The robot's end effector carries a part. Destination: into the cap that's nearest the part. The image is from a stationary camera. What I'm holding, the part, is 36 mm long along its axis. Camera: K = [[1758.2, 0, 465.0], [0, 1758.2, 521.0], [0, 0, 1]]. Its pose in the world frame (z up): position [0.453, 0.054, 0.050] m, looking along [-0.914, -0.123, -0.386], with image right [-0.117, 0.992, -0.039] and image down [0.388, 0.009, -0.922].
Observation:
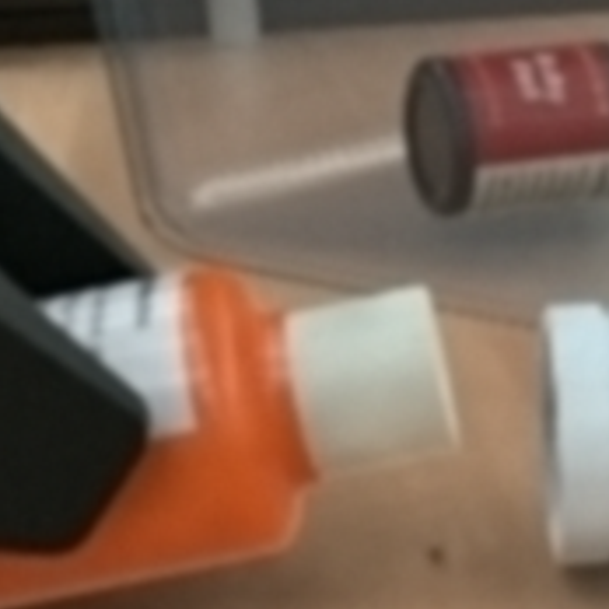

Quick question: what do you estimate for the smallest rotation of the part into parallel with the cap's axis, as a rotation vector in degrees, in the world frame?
[-10, -1, 1]
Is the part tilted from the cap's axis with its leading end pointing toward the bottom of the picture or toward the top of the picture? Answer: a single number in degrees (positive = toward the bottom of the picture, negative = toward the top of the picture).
-9
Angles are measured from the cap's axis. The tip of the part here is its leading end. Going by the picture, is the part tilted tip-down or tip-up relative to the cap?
tip-up
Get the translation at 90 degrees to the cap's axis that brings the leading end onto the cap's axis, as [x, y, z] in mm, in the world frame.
[-2.5, -0.4, -5.9]
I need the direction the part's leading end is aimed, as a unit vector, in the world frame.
[-0.14, 0.98, 0.17]
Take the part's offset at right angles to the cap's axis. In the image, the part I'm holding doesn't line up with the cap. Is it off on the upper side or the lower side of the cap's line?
upper
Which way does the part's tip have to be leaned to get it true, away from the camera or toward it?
Away
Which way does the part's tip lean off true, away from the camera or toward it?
Toward
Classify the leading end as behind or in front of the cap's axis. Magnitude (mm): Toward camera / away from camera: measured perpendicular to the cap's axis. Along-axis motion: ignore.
Unclear from this view: probably between 12.0 mm in front and 2.0 mm behind. I'd look again from closer, or from another side.
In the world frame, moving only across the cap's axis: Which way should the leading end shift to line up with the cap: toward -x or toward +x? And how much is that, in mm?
2.5 mm -x
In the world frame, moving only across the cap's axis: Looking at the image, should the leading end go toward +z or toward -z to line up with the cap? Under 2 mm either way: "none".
-z
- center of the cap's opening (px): (550, 435)
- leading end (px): (441, 368)
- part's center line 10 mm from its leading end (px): (290, 400)
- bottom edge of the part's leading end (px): (458, 450)
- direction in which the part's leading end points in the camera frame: [0.98, -0.20, -0.06]
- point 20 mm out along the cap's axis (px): (251, 450)
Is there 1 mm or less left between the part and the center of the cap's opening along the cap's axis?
no
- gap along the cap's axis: 7.1 mm
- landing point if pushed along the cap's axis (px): (551, 362)
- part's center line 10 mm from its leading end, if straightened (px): (285, 375)
